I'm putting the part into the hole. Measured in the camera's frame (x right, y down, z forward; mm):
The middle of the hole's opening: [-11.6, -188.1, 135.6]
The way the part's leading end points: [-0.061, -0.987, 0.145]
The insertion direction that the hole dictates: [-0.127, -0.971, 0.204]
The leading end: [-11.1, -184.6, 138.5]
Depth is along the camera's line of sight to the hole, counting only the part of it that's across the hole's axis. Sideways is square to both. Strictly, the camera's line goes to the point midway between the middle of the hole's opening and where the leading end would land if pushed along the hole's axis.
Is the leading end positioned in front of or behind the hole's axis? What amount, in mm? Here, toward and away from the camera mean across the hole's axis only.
behind, 3.5 mm

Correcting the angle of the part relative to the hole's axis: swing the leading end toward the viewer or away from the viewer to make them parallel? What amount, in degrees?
away, 3°

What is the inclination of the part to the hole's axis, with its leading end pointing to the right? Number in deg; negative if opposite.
4
